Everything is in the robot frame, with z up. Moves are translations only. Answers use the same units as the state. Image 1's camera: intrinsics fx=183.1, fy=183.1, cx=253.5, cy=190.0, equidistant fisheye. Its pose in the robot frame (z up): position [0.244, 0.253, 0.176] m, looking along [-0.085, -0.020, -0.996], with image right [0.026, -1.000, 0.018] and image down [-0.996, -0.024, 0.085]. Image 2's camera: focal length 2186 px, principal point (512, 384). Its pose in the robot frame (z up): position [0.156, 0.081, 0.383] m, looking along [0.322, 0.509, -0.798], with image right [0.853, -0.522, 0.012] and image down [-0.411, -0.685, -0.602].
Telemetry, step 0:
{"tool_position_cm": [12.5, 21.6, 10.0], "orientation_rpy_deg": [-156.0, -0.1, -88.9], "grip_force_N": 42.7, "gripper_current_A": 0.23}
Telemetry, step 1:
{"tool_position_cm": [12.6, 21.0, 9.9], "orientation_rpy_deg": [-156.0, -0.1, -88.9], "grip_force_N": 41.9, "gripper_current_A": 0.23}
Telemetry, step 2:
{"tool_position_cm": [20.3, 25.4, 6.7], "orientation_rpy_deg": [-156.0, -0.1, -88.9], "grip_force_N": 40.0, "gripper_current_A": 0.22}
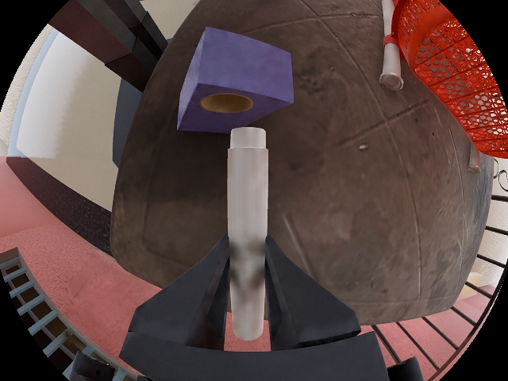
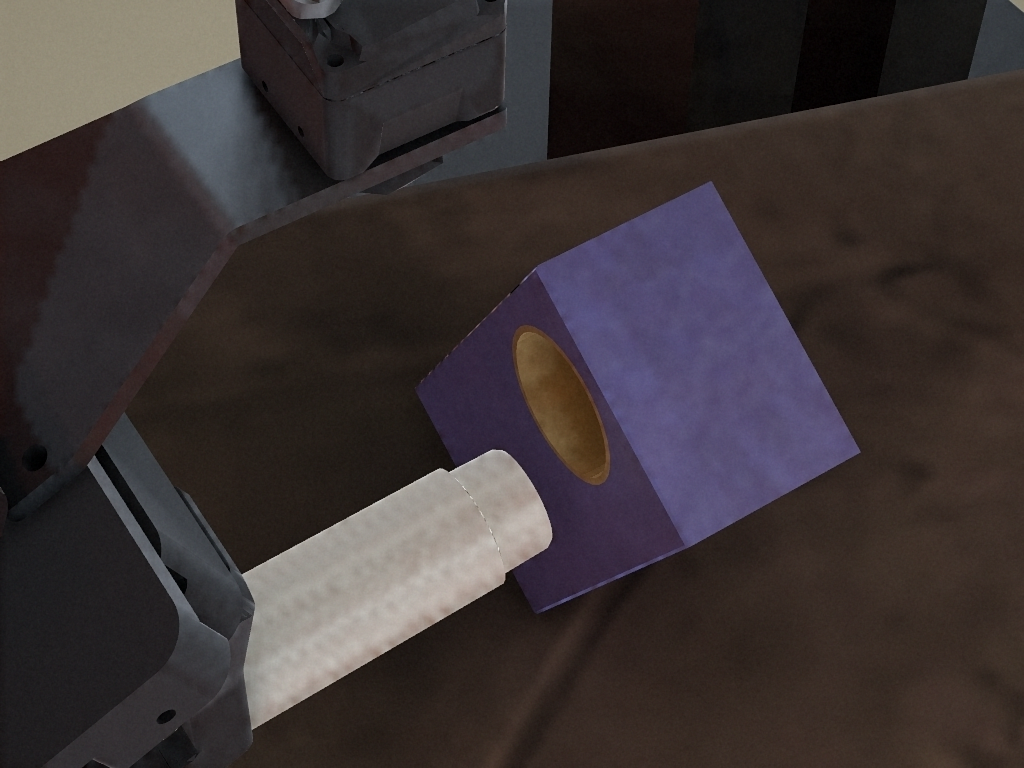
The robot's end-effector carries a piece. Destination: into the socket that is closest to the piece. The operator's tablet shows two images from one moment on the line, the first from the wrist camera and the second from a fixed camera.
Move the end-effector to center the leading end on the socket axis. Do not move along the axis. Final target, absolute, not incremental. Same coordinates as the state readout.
[20.3, 26.6, 6.7]
